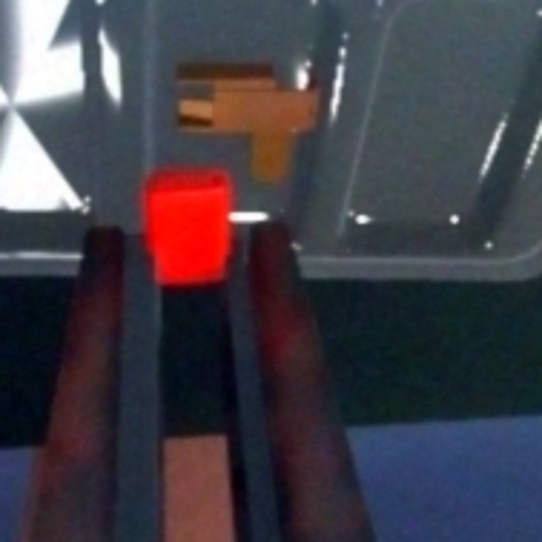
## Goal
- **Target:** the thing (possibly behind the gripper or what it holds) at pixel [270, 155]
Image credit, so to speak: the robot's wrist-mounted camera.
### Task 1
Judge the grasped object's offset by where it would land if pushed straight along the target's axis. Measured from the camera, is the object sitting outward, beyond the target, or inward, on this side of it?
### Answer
Inward
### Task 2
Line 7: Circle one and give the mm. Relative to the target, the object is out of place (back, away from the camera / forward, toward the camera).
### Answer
Forward, toward the camera, 4.1 mm
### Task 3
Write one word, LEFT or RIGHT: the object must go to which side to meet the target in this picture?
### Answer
RIGHT
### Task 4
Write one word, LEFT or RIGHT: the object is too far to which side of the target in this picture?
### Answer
LEFT
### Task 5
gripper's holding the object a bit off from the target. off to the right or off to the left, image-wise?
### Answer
to the left
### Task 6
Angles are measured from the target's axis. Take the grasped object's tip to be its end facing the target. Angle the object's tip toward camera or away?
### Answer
toward
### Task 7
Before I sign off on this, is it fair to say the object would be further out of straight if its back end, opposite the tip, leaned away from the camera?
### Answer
No
